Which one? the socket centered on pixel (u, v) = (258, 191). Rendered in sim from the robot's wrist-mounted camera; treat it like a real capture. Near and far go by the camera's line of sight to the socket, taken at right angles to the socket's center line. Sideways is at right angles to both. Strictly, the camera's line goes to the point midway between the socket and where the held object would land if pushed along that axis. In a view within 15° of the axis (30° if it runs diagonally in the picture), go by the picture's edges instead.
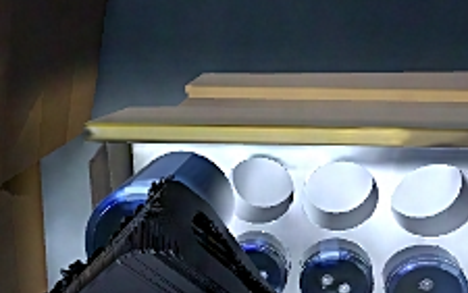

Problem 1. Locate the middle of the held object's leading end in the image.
(183, 201)
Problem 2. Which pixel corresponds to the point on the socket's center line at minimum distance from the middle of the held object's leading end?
(228, 270)
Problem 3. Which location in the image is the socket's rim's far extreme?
(241, 220)
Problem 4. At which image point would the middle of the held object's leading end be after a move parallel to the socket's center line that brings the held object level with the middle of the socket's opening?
(228, 144)
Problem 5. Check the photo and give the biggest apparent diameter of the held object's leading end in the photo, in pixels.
102
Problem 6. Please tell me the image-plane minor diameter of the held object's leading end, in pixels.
95
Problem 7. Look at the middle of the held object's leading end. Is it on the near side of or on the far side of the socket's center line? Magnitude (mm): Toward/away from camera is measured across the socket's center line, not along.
16.3 mm to the near side
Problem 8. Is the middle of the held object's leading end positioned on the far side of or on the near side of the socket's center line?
near side
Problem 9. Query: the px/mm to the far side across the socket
1.7
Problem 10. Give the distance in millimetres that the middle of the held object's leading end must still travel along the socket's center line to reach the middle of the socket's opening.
Can't tell exactly from this far: about 84 to 115 mm. A closer look would settle it.
